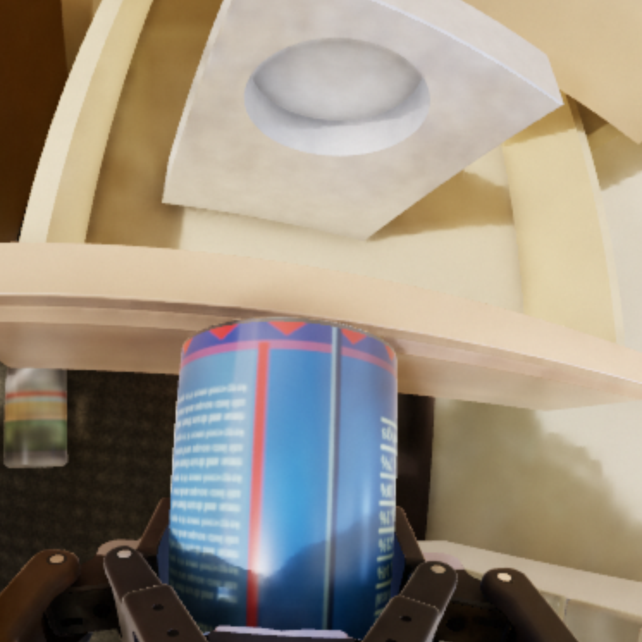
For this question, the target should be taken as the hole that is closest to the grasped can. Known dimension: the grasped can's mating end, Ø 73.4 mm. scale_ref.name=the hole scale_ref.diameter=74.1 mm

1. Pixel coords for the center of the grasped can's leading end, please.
(289, 355)
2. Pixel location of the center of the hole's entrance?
(337, 104)
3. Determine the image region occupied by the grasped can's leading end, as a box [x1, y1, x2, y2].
[183, 315, 396, 382]
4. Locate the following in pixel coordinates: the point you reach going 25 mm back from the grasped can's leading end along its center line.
(286, 427)
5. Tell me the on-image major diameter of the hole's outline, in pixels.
186 px
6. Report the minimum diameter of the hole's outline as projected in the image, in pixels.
117 px
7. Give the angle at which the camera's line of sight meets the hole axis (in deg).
47°
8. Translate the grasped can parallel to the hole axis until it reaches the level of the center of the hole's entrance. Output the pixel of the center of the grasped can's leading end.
(297, 118)
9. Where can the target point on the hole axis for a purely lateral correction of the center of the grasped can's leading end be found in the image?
(337, 350)
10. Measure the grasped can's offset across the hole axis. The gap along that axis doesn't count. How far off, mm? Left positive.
15.9 mm
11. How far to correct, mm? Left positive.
-15.9 mm
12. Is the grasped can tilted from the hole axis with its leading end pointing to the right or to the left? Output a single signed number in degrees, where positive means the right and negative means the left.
1
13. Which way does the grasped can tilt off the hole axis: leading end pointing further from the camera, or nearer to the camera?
further
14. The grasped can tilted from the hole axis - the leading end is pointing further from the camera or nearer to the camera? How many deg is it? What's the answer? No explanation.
further, 5°
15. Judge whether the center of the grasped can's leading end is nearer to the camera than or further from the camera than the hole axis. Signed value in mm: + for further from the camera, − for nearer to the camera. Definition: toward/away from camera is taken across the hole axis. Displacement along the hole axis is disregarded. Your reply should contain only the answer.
9.8
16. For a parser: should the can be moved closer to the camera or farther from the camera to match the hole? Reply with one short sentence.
It should be moved closer to the camera.
